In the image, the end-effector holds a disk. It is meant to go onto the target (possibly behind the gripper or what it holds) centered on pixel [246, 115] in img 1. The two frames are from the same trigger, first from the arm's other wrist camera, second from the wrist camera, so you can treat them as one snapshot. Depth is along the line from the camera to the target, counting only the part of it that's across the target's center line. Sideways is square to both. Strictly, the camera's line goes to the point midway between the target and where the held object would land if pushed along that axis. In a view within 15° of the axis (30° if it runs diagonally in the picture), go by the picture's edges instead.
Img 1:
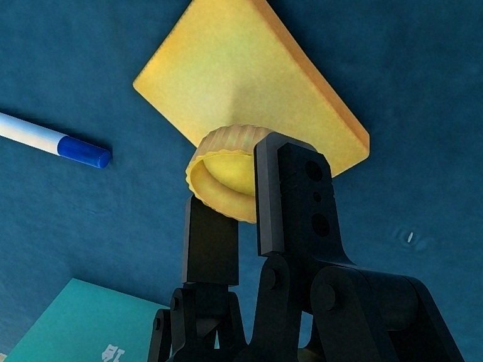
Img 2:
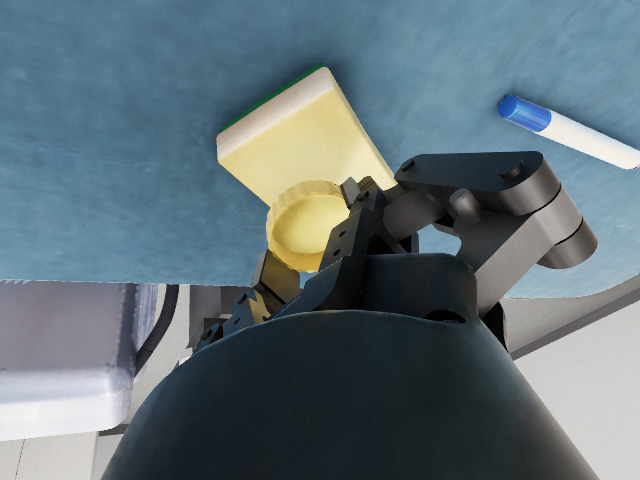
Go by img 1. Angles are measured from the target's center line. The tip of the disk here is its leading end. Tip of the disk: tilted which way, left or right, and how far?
10° to the left
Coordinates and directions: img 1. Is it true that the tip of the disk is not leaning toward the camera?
No
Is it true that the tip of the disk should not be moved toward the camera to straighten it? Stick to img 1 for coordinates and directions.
Yes
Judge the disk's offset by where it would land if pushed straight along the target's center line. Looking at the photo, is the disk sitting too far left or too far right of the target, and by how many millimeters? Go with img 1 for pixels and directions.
Too far right, 12.9 mm
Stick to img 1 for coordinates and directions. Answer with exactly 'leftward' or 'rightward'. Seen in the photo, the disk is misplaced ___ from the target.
rightward
